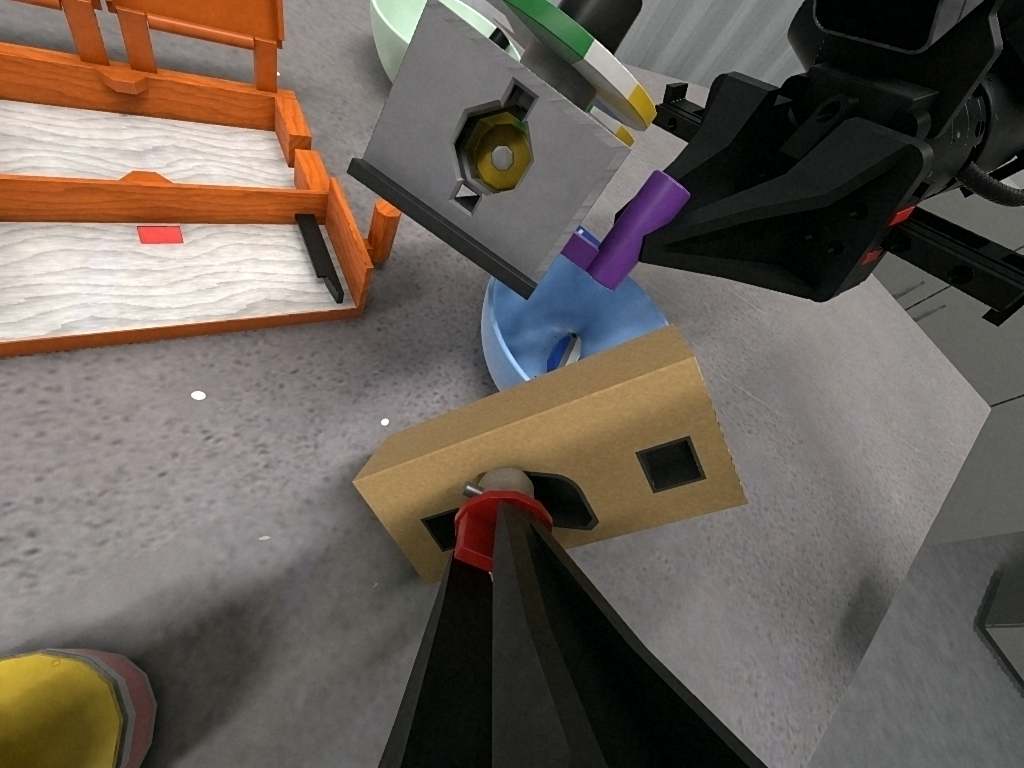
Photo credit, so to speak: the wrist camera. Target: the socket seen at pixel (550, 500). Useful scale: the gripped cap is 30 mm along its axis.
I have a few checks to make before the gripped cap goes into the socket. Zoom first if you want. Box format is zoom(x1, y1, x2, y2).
zoom(350, 340, 670, 660)
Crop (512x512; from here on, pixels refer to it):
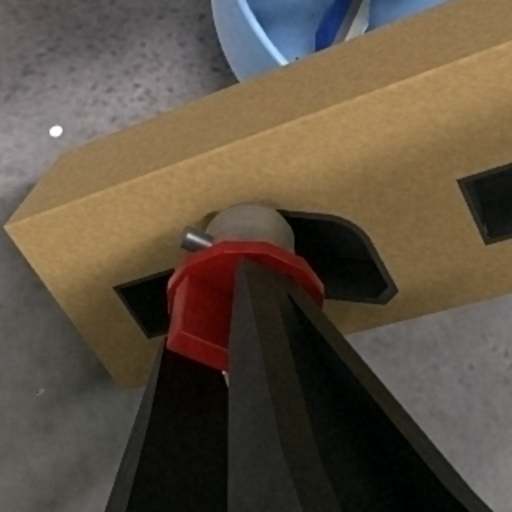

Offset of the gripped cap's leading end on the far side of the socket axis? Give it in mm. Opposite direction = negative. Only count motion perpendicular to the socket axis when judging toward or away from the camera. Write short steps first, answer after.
Leading end at x=250, y=229, socket at x=321, y=257
Gap along the axis ≈ 1.9 mm
Pushed straight in, it lands at x=251, y=223
Its miss has a component of 19.7 px nearer to the camera
Scale that way ≈ 4.12 px/mm
Offset = 19.7 / 4.12 = 4.8 mm
Answer: -4.8

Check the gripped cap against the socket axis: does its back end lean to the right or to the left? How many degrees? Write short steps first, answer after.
Leading end at x=250, y=229
10 mm back along its center line: x=247, y=268
If it were straight, that would be at x=241, y=264
The difference has a component of 7.2 px to the right
At about 5.6 px/mm, that's 7.2 / 5.6 = 1.3 mm
Its back end leans asin(1.3 / 10) = 7° that way, so its leading end points to the left
Answer: 7° right

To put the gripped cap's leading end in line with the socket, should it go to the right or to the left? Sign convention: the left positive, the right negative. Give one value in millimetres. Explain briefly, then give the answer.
Leading end at x=250, y=229, socket at x=321, y=257
Gap along the axis ≈ 1.9 mm
Pushed straight in, it lands at x=251, y=223
Its miss has a component of 74.6 px to the left
Scale that way ≈ 5.17 px/mm
Offset = 74.6 / 5.17 = 14.4 mm
Answer: -14.4

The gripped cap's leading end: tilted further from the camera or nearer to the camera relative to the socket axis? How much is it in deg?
5° nearer

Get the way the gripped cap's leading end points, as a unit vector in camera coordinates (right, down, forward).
[0.03, -0.51, 0.86]

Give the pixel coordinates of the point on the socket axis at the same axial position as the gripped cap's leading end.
x=320, y=263
